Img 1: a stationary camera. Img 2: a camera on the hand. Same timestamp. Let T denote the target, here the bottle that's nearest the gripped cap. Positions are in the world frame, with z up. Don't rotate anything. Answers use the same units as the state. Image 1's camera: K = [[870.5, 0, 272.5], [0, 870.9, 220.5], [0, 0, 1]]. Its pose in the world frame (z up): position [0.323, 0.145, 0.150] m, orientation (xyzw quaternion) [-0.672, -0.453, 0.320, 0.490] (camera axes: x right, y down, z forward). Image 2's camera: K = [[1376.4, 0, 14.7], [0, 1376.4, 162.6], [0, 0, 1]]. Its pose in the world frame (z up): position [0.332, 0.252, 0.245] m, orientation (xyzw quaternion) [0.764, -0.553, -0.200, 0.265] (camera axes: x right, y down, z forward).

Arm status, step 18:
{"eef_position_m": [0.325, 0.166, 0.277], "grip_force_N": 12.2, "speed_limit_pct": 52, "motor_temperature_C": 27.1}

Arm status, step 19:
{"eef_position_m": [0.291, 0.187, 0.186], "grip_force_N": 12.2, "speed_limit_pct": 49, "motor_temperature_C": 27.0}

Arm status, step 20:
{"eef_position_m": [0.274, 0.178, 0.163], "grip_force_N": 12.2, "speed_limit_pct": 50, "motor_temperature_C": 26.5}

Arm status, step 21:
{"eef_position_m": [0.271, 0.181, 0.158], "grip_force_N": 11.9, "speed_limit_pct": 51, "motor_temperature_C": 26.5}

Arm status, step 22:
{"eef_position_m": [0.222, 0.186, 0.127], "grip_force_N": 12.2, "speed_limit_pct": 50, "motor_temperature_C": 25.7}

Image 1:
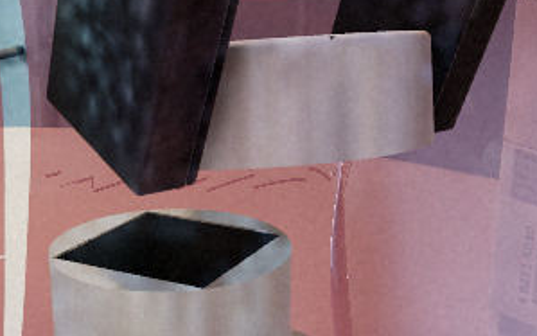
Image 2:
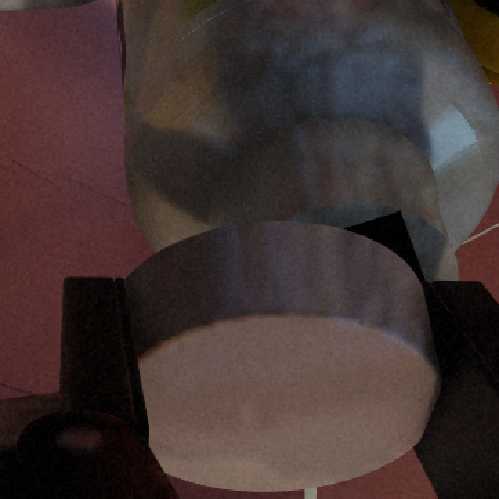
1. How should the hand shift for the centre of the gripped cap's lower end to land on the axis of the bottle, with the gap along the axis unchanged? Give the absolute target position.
[0.220, 0.172, 0.127]
